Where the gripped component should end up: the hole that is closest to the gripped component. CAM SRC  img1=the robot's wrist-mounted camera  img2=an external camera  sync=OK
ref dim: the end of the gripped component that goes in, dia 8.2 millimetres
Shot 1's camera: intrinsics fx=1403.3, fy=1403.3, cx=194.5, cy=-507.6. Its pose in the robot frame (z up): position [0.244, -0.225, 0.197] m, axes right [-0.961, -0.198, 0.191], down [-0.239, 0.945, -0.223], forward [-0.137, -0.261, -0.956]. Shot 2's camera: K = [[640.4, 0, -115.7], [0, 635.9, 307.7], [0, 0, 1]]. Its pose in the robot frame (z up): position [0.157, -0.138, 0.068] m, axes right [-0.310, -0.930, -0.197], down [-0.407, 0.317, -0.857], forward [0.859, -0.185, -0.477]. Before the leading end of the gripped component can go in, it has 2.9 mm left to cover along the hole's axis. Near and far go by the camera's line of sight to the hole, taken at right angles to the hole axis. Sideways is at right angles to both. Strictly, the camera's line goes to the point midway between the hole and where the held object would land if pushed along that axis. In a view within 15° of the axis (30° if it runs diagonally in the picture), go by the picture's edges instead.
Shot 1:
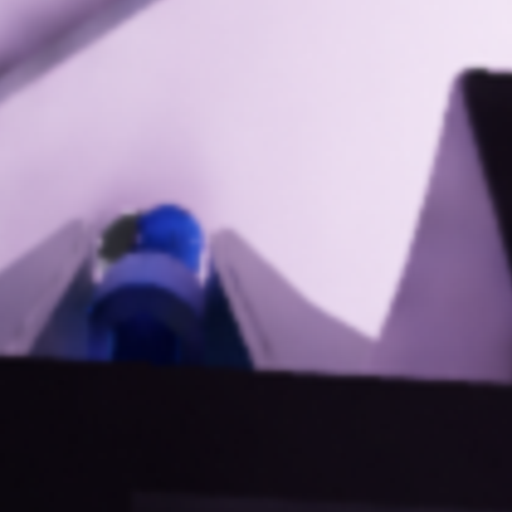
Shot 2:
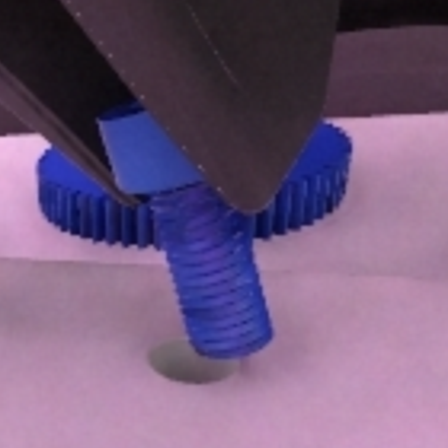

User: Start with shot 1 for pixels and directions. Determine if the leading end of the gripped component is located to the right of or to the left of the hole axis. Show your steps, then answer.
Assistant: Leading end at [168, 241], hole at [136, 255]
Gap along the axis ≈ 2.9 mm
Pushed straight in, it lands at [164, 234]
Its miss has a component of 34.3 px to the right
Scale that way ≈ 9.01 px/mm
Offset = 34.3 / 9.01 = 3.8 mm
=> right
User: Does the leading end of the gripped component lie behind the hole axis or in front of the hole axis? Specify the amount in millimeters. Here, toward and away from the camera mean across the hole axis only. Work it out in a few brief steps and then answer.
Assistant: Shot 1: leading end at [168, 241], hole at [136, 255]
Shot 2: leading end at [231, 340], hole at [192, 357]
Let g be the gap along the axis, d the offset away from shot 1's camera, and s the offset to the right in shot 1
s ≈ 3.8 mm
In shot 1 it looks 0.6 mm out along the axis: 0.3 g + 0.95 d - 0.03 s = 0.6
In shot 2 it looks 2.2 mm out along the axis: 0.82 g - 0.57 d - 0.05 s = 2.2
Solving: g = 2.8 mm, d = -0.1 mm
=> in front, 0.1 mm
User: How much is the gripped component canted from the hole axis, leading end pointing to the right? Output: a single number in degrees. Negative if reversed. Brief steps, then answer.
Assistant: Leading end at [168, 241]
20 mm back along its center line: [149, 317]
If it were straight, that would be at [202, 297]
The difference has a component of 57.0 px to the left
At about 10.42 px/mm, that's 57.0 / 10.42 = 5.5 mm
Its rear end leans asin(5.5 / 20) = 16° that way, so its leading end points to the right
=> 16
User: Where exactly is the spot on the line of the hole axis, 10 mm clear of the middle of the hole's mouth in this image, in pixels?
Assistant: [150, 282]
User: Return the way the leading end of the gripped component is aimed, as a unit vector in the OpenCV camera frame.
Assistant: [0.08, 0.14, 0.99]
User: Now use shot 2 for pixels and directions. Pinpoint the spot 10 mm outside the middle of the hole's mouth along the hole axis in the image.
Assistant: [195, 281]
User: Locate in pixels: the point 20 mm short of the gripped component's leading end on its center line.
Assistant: [182, 170]
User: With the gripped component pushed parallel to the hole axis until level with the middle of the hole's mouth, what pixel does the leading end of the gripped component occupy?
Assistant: [230, 361]
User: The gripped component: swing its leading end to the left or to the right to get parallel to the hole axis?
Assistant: left
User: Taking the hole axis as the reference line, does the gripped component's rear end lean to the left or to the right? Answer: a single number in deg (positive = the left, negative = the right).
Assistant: 16
